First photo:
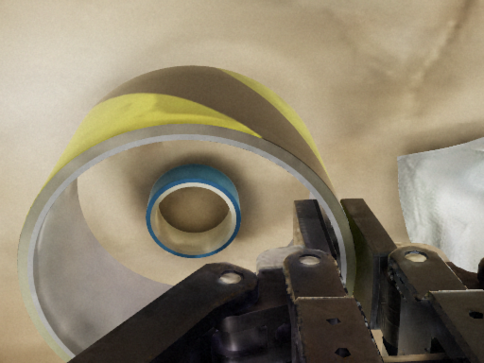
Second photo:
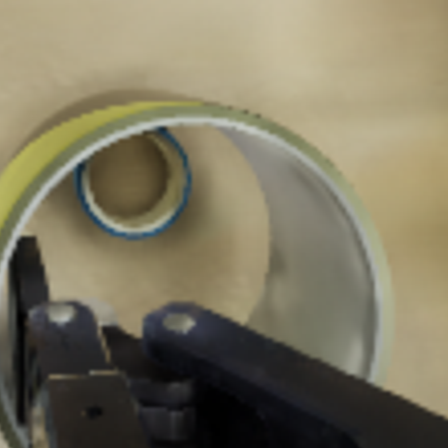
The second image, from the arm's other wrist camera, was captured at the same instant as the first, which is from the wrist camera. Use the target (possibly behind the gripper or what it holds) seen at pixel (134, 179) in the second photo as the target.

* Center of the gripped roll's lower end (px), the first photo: (195,191)
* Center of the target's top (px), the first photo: (193,219)
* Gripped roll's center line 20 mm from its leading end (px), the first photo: (193,220)
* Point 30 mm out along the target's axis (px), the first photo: (191,271)
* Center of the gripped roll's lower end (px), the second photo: (136,241)
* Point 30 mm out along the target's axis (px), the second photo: (159,196)
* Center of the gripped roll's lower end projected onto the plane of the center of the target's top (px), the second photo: (131,235)
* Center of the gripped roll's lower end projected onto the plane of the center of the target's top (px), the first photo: (195,181)
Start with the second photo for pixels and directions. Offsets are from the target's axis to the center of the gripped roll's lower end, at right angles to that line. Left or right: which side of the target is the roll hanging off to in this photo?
left
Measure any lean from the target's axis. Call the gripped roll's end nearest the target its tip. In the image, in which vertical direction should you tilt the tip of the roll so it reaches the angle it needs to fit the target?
Down
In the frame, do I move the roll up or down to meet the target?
up
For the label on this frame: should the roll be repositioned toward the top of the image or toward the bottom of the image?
Top
